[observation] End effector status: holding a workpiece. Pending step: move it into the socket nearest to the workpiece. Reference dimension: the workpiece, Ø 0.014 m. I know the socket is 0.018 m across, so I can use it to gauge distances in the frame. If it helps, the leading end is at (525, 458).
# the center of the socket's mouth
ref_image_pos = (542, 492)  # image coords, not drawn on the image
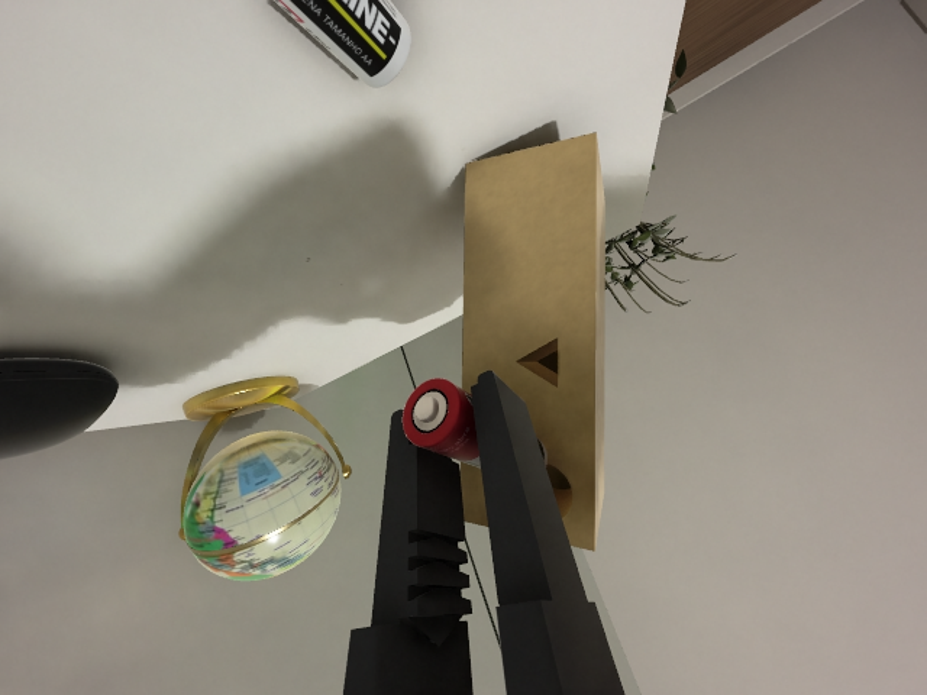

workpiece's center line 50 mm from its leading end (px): (425, 408)
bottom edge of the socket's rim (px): (542, 522)
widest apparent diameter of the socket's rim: 64 px
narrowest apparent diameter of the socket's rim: 54 px
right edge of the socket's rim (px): (572, 496)
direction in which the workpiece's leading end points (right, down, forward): [0.52, 0.43, 0.74]
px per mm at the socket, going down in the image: 3.3
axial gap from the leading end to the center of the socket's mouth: 5.3 mm
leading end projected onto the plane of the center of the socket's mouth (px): (530, 454)
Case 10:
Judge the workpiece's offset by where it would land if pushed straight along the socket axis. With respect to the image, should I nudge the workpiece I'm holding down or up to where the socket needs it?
down
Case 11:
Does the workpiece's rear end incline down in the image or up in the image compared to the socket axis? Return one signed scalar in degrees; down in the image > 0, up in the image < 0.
-23.4
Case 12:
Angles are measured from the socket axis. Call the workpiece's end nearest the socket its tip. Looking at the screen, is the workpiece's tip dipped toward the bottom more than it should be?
Yes
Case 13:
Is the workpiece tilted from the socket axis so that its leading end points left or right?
right
